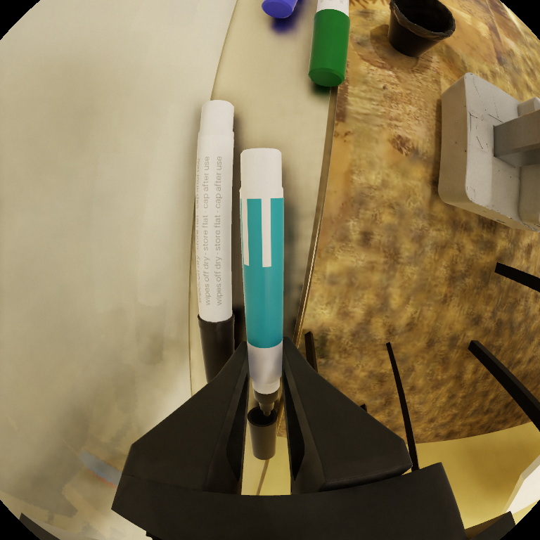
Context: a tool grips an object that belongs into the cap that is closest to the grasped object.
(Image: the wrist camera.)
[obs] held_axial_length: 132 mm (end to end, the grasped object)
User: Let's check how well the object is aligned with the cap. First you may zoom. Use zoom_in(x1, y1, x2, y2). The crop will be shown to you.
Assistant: zoom_in(210, 340, 310, 440)
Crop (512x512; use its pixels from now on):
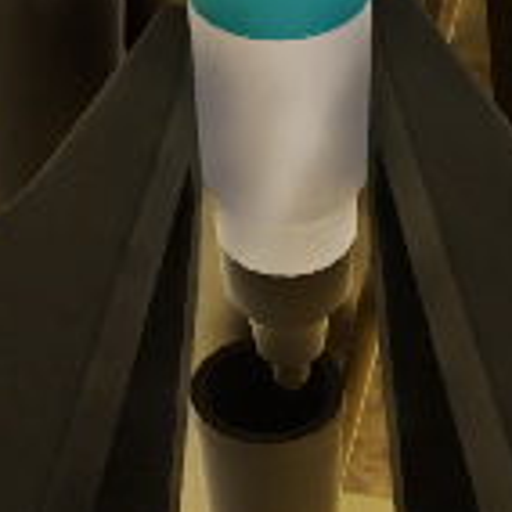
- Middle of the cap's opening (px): [267, 388]
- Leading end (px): [291, 384]
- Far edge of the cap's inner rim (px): [266, 345]
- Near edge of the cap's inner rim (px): [268, 433]
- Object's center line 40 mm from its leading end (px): [283, 129]
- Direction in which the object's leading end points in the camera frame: [0.01, 0.94, 0.33]
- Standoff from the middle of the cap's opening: 2.8 mm
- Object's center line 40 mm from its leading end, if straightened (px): [284, 103]
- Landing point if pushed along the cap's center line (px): [291, 400]

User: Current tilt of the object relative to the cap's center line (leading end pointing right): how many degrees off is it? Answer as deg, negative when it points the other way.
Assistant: 0

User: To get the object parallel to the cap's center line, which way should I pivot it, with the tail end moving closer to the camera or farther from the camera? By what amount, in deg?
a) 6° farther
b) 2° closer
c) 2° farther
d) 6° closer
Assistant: a

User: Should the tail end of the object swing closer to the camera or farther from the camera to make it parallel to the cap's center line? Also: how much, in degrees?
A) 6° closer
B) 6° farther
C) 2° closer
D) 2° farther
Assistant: B

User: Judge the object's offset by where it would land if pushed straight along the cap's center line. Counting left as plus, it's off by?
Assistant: -2.7 mm

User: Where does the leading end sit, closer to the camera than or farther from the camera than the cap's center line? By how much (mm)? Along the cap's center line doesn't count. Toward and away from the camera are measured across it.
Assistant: Closer, 2.1 mm

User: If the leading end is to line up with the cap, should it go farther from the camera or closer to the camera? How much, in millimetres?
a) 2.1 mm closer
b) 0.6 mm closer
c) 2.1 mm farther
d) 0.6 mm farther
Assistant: c
